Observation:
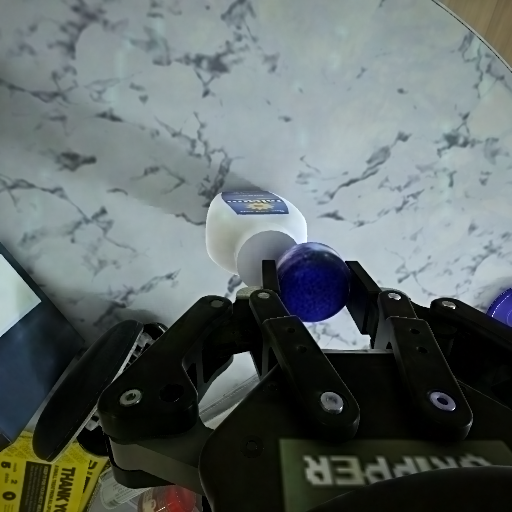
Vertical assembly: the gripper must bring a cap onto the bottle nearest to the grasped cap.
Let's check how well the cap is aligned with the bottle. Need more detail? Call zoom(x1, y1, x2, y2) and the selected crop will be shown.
zoom(140, 130, 390, 380)
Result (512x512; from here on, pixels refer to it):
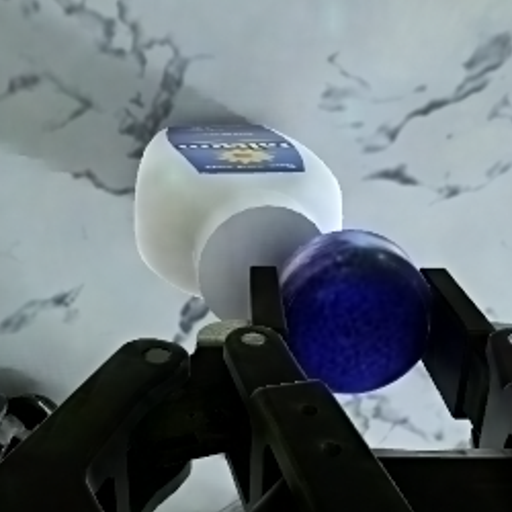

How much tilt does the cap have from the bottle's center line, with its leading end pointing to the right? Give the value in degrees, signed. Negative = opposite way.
7

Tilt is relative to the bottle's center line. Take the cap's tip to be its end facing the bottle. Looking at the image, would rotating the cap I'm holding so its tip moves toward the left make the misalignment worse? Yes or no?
No

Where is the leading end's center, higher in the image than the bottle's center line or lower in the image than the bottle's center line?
Lower

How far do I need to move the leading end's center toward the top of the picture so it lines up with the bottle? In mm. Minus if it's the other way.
6.3

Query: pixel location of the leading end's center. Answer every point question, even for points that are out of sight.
x=344, y=300

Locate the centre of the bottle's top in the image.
x=265, y=271

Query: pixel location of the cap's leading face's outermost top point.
x=349, y=228

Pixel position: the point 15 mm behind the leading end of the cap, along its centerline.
x=355, y=326

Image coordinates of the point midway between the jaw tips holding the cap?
x=343, y=297

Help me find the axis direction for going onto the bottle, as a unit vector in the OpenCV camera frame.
[-0.13, -0.32, 0.94]

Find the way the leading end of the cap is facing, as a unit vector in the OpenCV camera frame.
[-0.02, -0.36, 0.93]

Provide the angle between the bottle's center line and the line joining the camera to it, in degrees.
22 deg

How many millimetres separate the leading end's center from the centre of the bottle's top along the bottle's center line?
7.9 mm

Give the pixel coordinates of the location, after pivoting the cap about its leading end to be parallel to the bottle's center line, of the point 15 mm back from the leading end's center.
x=362, y=324

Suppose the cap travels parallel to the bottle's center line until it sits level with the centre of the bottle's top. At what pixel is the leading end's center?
x=336, y=289

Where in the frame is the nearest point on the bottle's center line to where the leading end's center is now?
x=270, y=281
